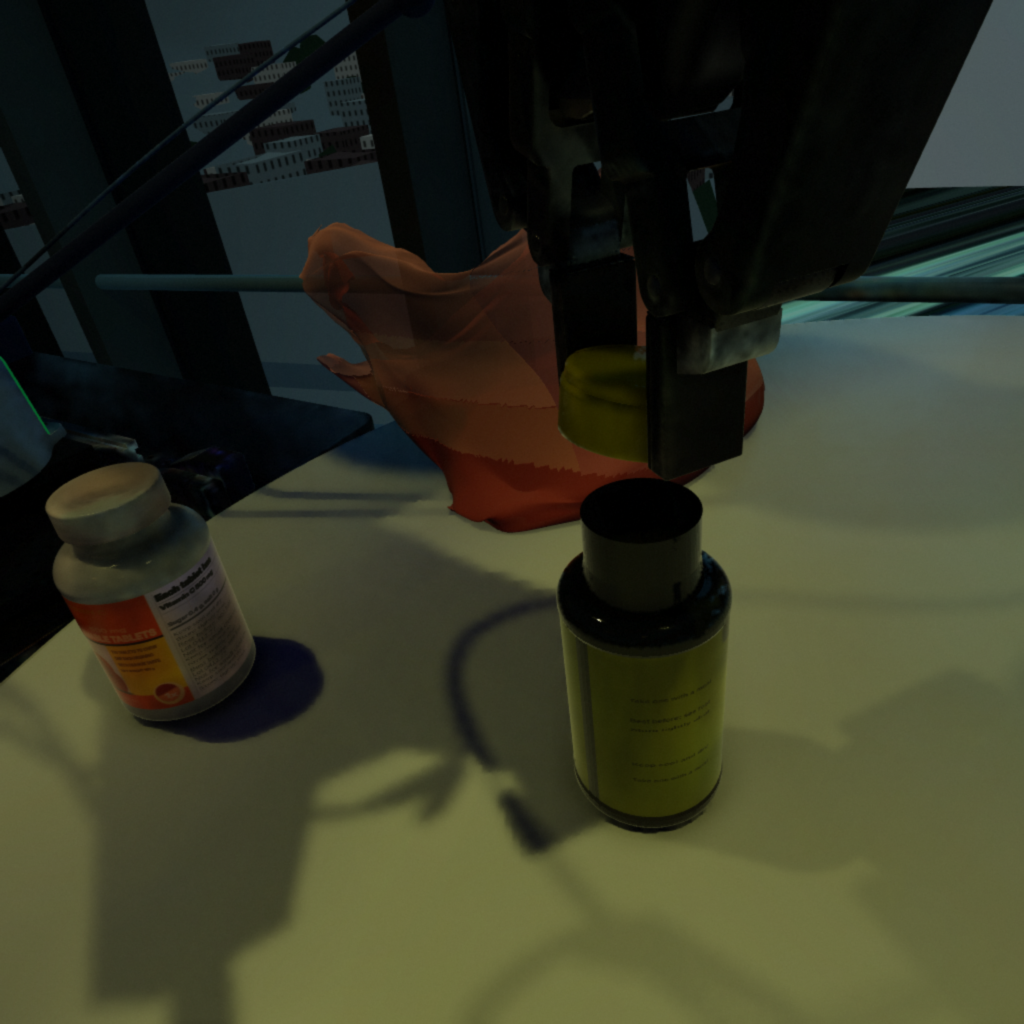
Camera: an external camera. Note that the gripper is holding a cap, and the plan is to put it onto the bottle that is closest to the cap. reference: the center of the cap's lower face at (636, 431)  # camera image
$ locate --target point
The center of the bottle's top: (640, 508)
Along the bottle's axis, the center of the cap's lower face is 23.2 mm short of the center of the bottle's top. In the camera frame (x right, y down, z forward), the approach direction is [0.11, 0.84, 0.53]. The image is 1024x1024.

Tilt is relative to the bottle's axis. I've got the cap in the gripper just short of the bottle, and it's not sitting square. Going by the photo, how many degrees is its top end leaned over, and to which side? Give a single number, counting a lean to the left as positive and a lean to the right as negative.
-9.1°
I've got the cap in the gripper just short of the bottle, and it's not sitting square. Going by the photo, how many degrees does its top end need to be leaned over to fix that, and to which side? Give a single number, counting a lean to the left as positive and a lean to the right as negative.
9.1°
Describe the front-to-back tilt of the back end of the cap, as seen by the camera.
Leaning away from the camera
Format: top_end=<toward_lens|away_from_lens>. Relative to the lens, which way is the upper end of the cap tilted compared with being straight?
top_end=away_from_lens
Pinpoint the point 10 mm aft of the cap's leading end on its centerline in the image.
(641, 393)
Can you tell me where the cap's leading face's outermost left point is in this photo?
(557, 422)
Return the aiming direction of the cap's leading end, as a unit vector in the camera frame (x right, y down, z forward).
[-0.06, 0.88, 0.46]
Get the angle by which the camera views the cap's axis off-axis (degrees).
69.5
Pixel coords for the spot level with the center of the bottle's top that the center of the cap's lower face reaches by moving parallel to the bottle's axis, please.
(638, 508)
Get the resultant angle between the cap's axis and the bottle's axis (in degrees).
11.1
